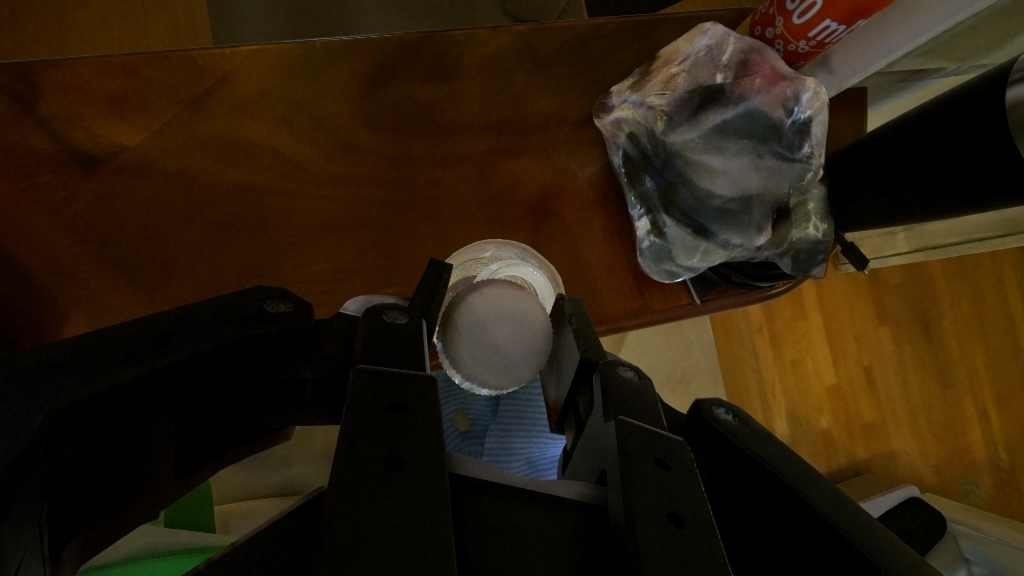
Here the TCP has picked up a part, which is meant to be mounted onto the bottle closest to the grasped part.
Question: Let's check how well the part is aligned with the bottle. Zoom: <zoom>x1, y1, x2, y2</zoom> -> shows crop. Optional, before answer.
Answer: <zoom>400, 190, 640, 430</zoom>
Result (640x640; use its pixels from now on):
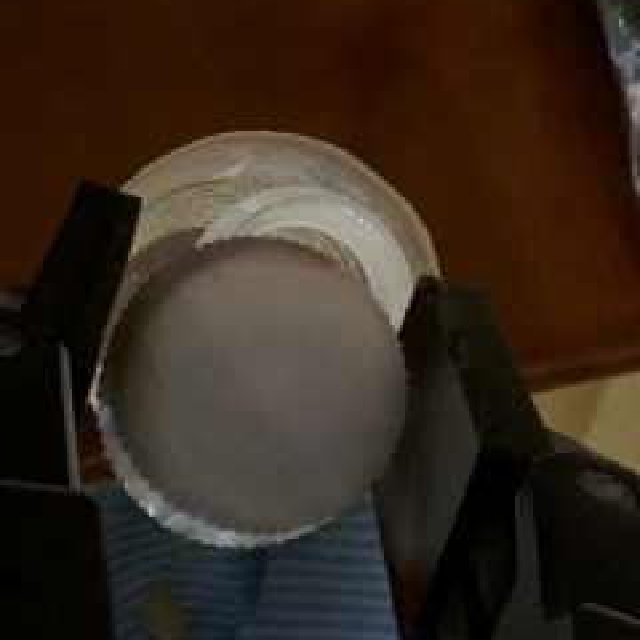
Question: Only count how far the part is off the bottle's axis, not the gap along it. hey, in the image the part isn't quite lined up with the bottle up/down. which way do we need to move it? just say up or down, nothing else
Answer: up
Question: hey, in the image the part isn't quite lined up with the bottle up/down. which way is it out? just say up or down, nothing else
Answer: down
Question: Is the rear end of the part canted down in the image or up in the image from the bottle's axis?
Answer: up
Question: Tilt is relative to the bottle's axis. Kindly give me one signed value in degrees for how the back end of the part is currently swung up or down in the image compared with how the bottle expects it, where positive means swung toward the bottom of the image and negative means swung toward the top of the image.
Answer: -11°
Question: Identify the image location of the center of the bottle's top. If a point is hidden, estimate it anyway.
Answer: (317, 295)
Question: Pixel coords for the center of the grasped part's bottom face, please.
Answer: (239, 404)
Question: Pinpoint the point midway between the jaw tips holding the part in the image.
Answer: (257, 312)
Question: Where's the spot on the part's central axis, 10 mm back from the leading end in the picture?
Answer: (254, 387)
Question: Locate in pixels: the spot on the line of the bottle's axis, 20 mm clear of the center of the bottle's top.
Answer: (350, 282)
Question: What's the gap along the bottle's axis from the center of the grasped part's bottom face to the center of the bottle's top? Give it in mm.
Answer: Unclear when looking along the axis: about 7 to 23 mm. A look from the side would help.
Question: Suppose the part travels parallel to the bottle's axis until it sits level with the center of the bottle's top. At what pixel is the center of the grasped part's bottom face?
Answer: (223, 401)
